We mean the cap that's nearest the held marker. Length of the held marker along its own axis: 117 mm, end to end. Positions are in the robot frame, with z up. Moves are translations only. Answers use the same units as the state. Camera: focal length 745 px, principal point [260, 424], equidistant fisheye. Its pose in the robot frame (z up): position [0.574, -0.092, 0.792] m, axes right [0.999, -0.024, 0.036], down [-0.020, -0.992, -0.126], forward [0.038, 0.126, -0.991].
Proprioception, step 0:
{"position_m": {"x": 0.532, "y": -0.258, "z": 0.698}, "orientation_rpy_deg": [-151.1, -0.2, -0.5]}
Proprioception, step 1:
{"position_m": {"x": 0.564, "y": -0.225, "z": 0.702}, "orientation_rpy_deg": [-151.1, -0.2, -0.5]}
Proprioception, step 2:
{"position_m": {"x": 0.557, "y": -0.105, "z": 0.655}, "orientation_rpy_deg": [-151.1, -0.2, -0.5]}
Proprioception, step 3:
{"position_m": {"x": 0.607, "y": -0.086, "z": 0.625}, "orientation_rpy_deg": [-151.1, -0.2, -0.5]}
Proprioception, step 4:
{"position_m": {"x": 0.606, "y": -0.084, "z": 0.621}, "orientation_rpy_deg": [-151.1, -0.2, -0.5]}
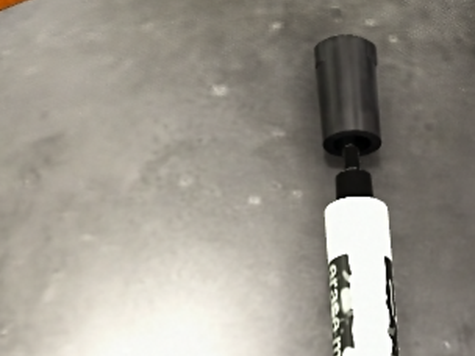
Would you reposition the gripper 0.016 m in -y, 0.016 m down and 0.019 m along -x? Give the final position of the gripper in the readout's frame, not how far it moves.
{"x": 0.587, "y": -0.100, "z": 0.605}

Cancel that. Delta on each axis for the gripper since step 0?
{"x": 0.074, "y": 0.174, "z": -0.077}

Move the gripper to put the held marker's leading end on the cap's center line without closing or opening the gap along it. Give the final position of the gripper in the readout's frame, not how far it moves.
{"x": 0.607, "y": -0.084, "z": 0.616}
